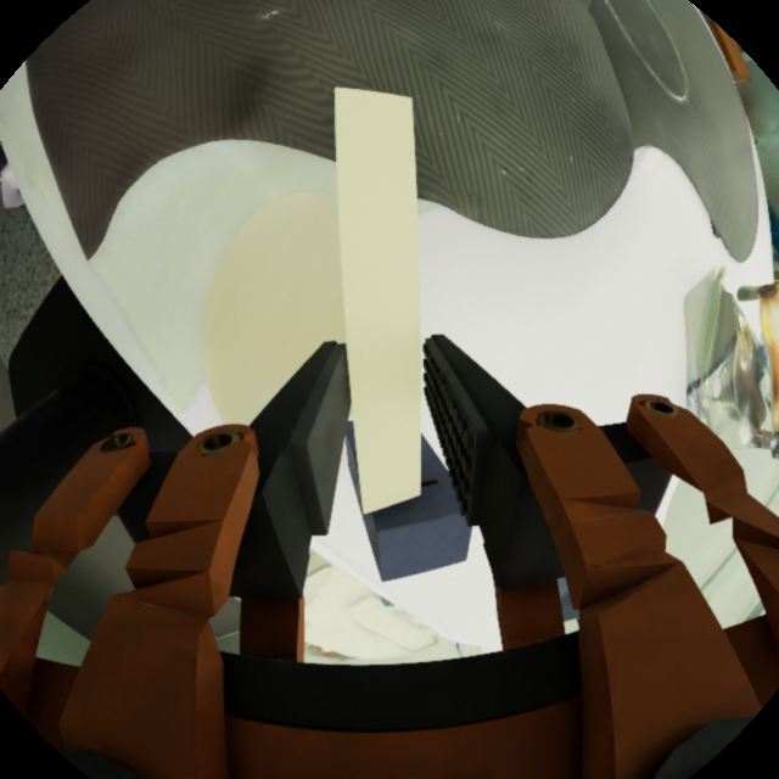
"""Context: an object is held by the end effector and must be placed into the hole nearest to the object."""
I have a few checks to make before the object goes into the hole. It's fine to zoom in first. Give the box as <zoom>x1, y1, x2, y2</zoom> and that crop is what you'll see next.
<zoom>160, 290, 530, 660</zoom>
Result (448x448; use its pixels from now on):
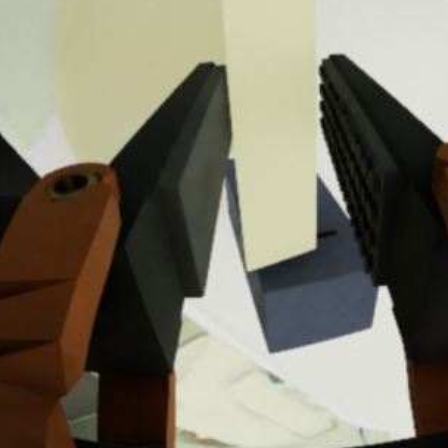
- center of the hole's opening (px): [303, 239]
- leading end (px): [282, 259]
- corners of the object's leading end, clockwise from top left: [246, 269], [313, 246], [315, 249], [248, 272]
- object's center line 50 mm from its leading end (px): [275, 119]
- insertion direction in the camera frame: [0.03, 0.92, 0.39]
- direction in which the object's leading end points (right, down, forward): [0.04, 0.92, 0.38]
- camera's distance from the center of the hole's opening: 15.1 cm
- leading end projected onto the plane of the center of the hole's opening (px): [282, 267]
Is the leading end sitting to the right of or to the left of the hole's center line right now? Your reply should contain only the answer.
left
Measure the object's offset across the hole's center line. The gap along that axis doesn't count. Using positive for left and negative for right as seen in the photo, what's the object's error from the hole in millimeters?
+7.5 mm
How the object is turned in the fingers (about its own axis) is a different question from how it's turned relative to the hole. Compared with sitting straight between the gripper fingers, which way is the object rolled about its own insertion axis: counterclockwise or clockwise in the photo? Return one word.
counterclockwise
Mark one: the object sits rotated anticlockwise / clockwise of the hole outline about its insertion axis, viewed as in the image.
anticlockwise
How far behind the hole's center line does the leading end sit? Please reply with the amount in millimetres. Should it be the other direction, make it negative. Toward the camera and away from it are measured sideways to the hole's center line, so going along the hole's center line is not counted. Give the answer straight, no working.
-15.0
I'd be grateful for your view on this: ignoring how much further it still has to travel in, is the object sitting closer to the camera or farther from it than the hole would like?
closer
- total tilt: 1°
